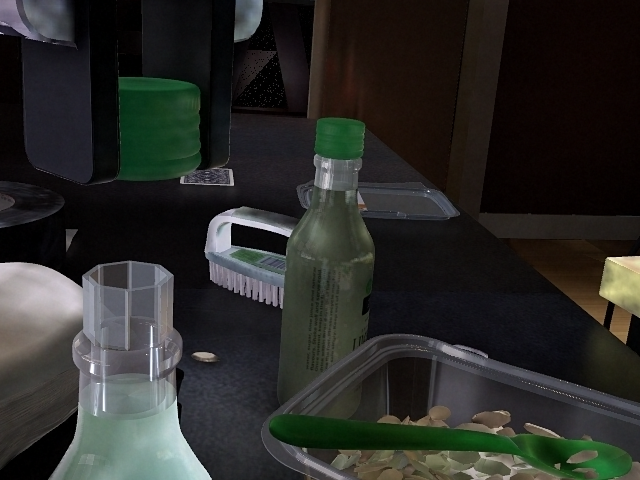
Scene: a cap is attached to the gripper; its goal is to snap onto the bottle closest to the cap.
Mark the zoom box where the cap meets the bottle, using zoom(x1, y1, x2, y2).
zoom(0, 50, 340, 390)
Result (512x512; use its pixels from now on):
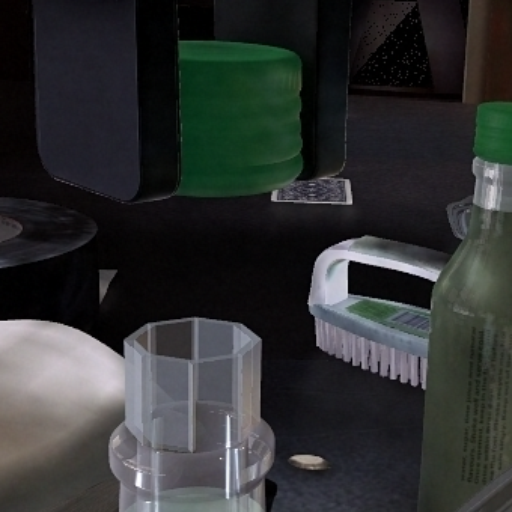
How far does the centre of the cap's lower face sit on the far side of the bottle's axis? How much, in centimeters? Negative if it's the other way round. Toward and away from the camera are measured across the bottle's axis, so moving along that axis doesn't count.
-0.72
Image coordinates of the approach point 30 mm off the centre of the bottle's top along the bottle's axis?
(193, 145)
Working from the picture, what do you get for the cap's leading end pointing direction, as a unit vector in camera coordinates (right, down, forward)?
[-0.06, 0.95, 0.30]
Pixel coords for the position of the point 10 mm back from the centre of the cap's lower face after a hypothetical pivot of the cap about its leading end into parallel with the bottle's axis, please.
(211, 107)
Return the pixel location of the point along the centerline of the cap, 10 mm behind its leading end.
(210, 107)
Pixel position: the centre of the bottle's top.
(193, 339)
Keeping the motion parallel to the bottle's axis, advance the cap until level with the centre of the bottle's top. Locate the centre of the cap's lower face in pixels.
(210, 356)
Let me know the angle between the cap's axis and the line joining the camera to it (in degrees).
77 degrees
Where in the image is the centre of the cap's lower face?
(210, 178)
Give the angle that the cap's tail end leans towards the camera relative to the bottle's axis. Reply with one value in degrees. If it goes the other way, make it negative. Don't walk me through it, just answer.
0
